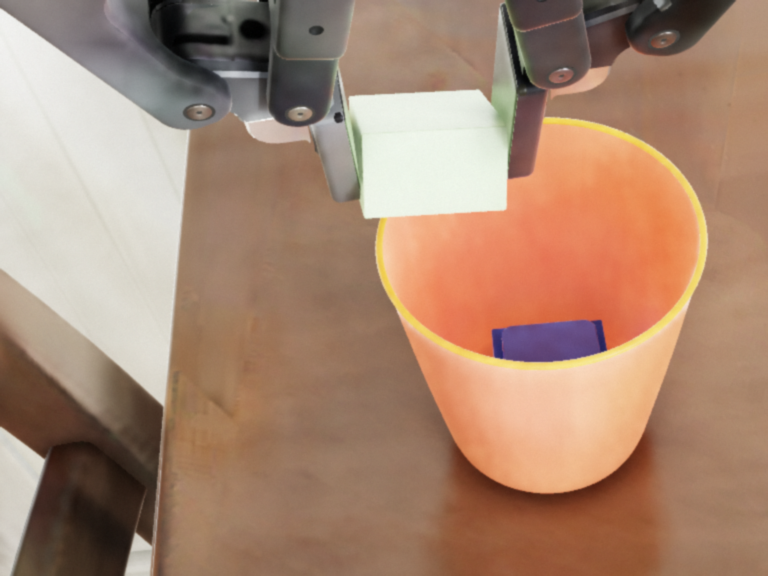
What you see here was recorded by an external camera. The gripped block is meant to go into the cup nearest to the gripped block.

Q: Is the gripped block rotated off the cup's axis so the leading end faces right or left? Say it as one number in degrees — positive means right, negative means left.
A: -7

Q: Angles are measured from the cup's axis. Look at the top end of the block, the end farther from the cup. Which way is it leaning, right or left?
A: Right

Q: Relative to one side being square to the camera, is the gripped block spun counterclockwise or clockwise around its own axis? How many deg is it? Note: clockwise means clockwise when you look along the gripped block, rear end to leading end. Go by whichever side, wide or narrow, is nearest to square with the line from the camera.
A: Counterclockwise, 8 deg

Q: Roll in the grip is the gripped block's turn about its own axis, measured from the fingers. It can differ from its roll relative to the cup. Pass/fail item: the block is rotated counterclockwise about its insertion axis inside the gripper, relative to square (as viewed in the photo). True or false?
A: True

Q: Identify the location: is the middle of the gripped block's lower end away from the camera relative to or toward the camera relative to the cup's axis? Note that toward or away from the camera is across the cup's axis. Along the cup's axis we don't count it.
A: Away

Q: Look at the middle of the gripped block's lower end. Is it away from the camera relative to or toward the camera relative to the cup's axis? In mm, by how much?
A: Away, 5.8 mm

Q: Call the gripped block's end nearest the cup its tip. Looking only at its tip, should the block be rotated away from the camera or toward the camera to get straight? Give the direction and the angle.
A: Away from the camera, 28°

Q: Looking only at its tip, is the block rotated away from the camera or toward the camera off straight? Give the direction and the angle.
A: Toward the camera, 28°

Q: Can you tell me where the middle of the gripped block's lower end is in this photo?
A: (425, 190)

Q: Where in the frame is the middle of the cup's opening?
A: (537, 231)

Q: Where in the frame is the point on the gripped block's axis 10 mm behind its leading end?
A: (424, 149)

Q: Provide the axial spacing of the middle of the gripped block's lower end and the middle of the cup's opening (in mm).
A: 12.4 mm

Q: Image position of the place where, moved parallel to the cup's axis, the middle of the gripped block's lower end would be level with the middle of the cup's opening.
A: (431, 225)

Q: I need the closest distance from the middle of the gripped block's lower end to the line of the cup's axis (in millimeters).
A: 25.5 mm
